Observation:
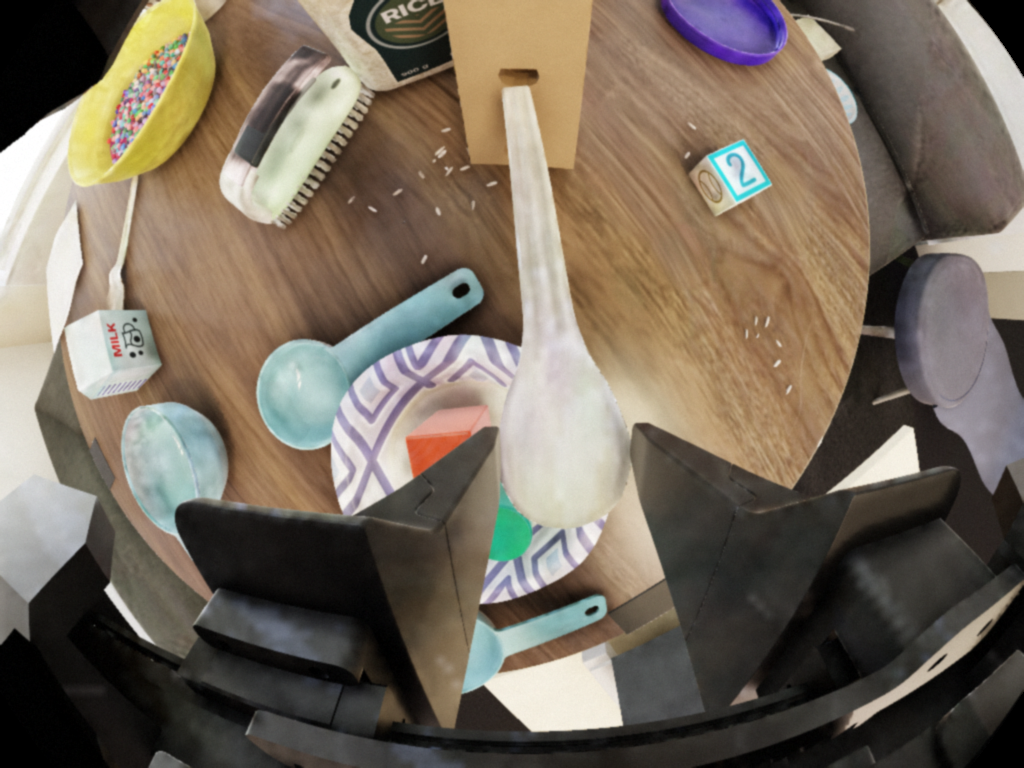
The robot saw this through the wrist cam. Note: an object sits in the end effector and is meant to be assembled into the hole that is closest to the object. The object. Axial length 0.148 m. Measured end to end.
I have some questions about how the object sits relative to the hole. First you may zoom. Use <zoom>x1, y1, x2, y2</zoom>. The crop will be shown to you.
<zoom>430, 30, 560, 160</zoom>
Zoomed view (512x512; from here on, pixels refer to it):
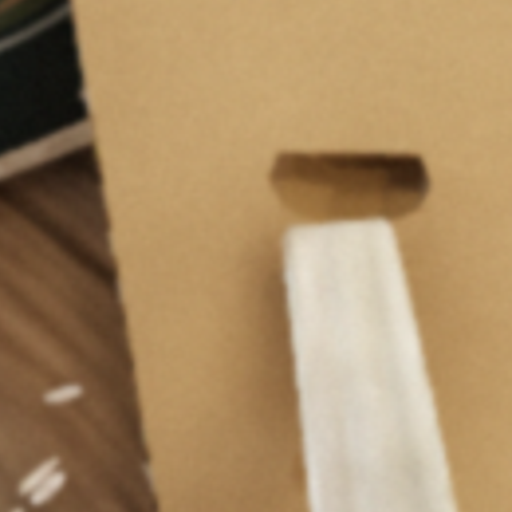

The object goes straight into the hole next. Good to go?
Not yet. Swing the object's back end 13.0° left and 8.9° closer to the camera, pivoting on its leading end. Then slide it straight in.

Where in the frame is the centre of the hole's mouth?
[349, 189]

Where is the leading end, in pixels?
[337, 234]

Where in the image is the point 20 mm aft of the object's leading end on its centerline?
[363, 388]

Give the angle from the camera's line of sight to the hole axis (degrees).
33.0

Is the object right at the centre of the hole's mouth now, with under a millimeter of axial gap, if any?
no

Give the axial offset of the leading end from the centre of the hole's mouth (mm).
7.9

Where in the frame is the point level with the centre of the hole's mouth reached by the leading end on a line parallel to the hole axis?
[345, 191]

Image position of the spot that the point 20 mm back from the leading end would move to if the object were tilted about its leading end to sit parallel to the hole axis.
[315, 359]
